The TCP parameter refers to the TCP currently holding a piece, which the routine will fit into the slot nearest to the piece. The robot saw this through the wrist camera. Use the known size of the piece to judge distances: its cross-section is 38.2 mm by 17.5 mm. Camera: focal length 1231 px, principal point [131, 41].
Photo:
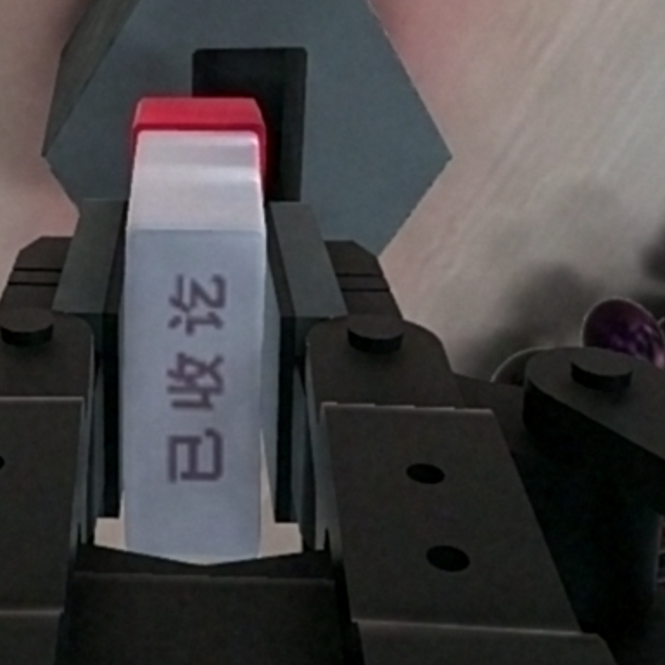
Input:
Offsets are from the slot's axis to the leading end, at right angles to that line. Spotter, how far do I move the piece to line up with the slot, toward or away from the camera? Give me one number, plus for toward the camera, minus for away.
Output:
-1.4 mm
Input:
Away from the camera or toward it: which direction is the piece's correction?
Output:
Away from the camera.
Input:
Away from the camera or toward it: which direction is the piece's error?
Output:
Toward the camera.
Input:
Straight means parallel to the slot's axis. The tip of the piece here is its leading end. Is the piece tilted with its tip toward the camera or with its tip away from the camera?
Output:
It's tilted 13.4° with its tip away from the camera.
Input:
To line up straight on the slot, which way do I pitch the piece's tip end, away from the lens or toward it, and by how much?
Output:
Toward the lens, 13.4°
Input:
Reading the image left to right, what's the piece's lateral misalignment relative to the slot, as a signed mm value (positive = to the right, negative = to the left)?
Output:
-9.2 mm
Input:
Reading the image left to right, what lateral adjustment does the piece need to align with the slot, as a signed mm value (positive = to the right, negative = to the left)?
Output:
+9.2 mm
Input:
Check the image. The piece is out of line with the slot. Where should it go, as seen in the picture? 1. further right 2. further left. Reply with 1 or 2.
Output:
1
